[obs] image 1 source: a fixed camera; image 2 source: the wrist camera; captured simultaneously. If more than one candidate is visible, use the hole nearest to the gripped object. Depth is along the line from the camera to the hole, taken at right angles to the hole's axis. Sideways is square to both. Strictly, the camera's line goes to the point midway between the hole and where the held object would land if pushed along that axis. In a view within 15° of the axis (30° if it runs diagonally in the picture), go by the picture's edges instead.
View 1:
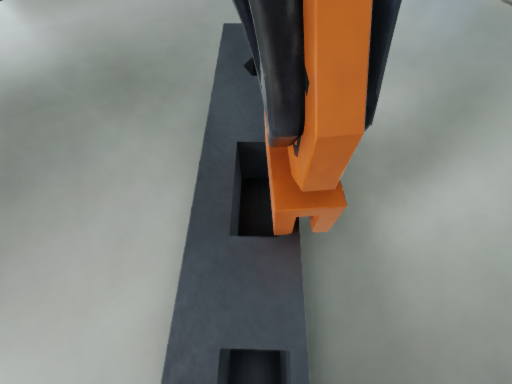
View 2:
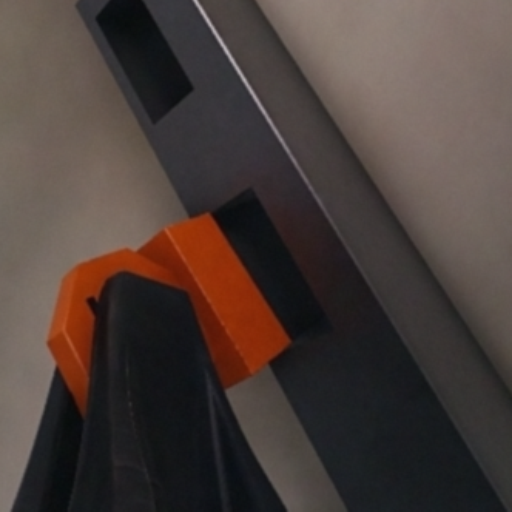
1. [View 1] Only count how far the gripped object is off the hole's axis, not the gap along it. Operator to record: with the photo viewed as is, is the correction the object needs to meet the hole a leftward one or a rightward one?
Leftward
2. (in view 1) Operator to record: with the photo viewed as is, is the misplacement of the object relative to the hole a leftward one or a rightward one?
Rightward
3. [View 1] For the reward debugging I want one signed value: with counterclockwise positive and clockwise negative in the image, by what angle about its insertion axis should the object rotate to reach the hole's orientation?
-4°
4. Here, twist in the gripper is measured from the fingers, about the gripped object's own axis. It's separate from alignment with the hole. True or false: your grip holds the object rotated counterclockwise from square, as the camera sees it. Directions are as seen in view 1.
True
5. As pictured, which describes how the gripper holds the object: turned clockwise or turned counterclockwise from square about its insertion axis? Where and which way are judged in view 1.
It's held turned counterclockwise from square.
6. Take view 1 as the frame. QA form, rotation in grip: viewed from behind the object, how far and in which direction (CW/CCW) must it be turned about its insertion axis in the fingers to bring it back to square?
3° CW
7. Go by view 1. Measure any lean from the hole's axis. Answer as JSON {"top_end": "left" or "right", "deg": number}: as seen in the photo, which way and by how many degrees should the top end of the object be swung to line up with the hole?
{"top_end": "right", "deg": 3}
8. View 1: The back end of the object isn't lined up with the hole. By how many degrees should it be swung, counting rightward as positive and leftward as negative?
+3°
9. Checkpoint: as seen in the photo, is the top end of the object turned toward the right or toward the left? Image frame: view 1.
left
